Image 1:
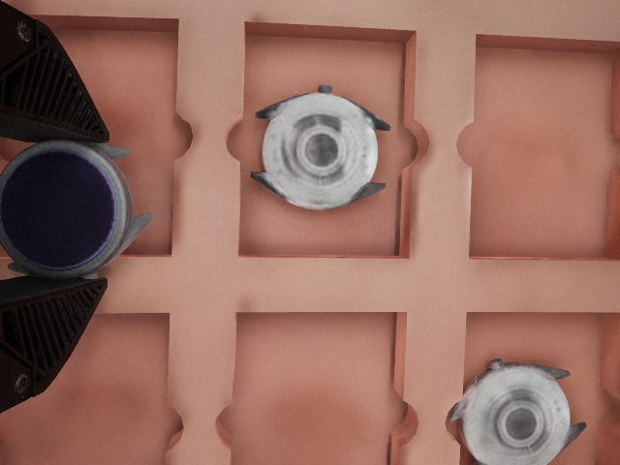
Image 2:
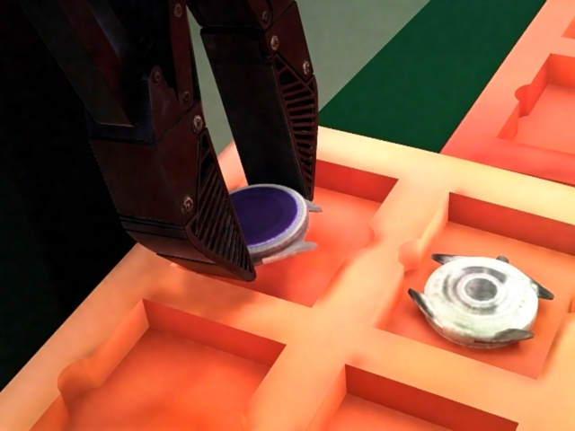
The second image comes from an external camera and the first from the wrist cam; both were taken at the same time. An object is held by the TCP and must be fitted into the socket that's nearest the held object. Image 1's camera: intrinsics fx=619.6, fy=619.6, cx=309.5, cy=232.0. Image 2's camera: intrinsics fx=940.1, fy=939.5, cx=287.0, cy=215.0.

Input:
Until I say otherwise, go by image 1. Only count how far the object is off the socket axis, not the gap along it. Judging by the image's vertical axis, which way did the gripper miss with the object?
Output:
Down
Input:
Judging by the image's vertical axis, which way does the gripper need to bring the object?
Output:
Up
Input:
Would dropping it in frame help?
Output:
No
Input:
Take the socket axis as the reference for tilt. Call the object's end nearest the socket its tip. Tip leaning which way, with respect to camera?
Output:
Toward the camera.
